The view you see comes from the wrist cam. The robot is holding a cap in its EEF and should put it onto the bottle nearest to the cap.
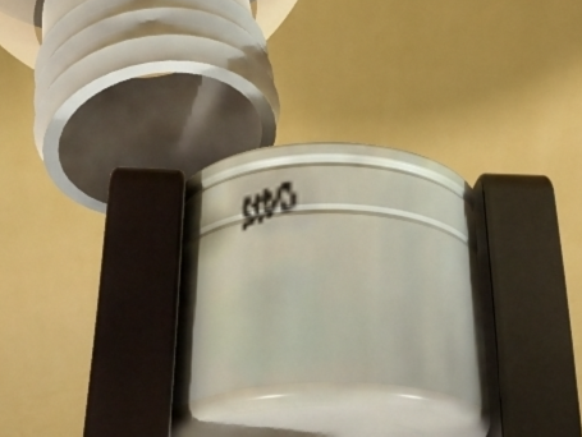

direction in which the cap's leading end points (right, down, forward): [-0.01, -0.79, 0.61]
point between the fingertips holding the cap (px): (325, 202)
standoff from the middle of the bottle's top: 9.0 mm
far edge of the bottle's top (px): (179, 215)
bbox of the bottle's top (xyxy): [41, 60, 277, 219]

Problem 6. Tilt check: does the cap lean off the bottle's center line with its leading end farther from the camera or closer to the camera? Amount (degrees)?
13° closer

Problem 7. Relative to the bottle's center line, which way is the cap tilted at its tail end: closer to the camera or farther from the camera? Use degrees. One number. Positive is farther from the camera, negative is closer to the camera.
13
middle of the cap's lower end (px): (325, 209)
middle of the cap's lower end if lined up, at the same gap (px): (169, 211)
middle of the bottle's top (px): (162, 144)
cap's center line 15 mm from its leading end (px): (326, 353)
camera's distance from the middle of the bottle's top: 12.1 cm

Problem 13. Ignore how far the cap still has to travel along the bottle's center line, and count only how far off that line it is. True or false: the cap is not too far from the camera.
False
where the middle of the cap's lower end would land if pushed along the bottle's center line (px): (309, 145)

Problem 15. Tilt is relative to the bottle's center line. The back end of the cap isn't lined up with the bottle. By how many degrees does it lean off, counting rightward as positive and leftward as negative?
-12°
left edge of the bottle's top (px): (44, 168)
